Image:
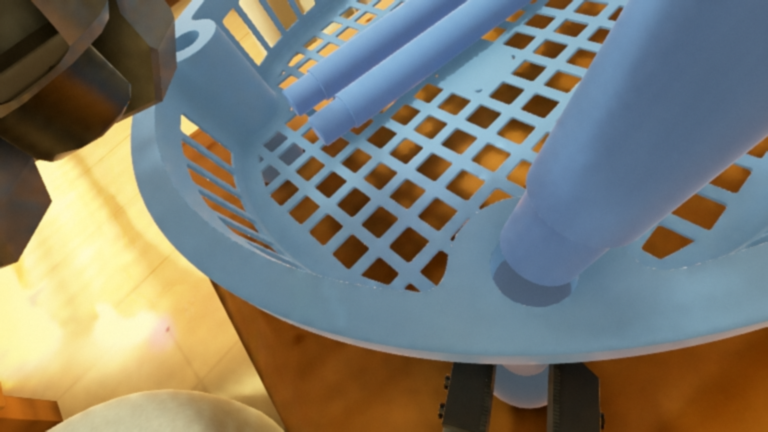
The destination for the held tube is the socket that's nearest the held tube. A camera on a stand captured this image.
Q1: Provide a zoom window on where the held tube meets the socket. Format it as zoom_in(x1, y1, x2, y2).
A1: zoom_in(380, 40, 750, 410)
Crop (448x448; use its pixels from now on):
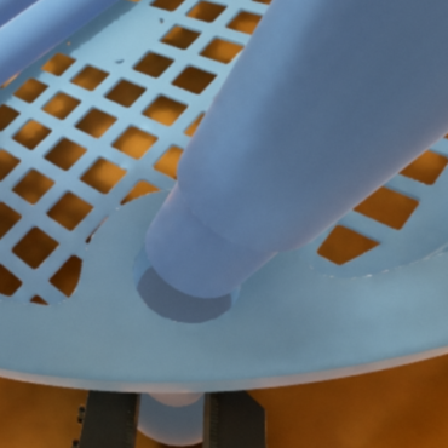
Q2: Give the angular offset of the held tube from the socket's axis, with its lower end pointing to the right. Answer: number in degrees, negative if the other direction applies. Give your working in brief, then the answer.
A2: Lower end at (192, 254)
30 mm back along its center line: (288, 141)
If it were straight, that would be at (207, 151)
The difference has a component of 81.6 px to the right
At about 8.81 px/mm, that's 81.6 / 8.81 = 9.3 mm
Its rear end leans asin(9.3 / 30) = 18° that way, so its lower end points to the left
Answer: -18
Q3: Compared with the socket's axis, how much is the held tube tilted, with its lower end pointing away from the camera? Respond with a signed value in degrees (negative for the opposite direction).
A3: -8
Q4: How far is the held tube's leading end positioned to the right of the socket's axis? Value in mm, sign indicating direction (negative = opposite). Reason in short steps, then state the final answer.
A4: Lower end at (192, 254), socket at (185, 274)
Gap along the axis ≈ 3.3 mm
Pushed straight in, it lands at (190, 262)
Its miss has a component of 3.9 px to the right
Scale that way ≈ 5.77 px/mm
Offset = 3.9 / 5.77 = 0.7 mm
Answer: 0.7
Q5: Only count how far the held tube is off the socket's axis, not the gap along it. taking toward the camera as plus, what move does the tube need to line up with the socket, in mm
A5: +2.6 mm
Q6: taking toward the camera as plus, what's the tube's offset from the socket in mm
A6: -2.6 mm
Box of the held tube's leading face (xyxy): [143, 213, 241, 300]
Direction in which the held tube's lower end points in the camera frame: [-0.06, 0.56, 0.83]
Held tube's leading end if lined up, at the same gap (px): (186, 266)
